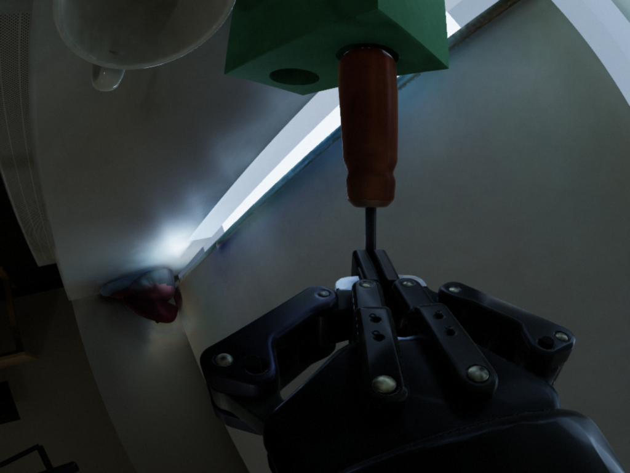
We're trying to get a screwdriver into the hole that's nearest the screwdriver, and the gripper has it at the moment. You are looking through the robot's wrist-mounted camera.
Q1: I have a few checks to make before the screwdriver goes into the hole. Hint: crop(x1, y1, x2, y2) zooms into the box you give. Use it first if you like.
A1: crop(190, 0, 510, 320)
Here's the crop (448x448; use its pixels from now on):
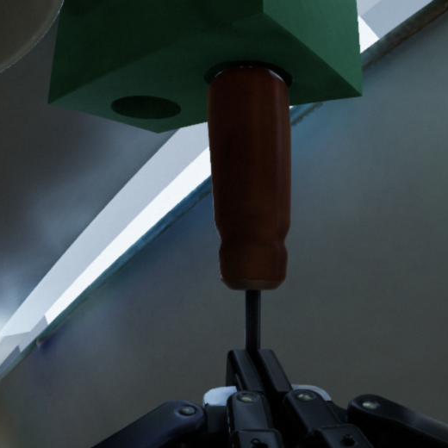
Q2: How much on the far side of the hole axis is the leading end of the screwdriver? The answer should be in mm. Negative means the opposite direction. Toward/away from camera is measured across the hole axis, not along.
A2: -5.4
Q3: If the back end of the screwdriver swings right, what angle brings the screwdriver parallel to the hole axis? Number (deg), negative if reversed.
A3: -4
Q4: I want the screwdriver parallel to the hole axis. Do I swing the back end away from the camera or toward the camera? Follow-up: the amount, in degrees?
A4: away, 5°
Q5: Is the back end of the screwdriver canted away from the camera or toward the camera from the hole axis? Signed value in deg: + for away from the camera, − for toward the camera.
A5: -5
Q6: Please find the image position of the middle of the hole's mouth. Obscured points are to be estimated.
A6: [248, 79]
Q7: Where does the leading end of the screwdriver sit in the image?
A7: [247, 82]
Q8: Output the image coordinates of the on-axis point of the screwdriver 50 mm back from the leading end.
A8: [251, 195]
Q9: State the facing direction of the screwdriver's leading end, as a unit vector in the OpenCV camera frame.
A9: [0.00, -1.00, -0.04]
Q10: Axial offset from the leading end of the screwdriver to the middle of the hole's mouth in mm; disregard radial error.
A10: 4.0 mm
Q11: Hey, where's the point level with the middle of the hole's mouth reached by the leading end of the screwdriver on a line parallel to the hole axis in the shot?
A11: [247, 74]
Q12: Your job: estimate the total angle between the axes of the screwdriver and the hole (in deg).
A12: 7°
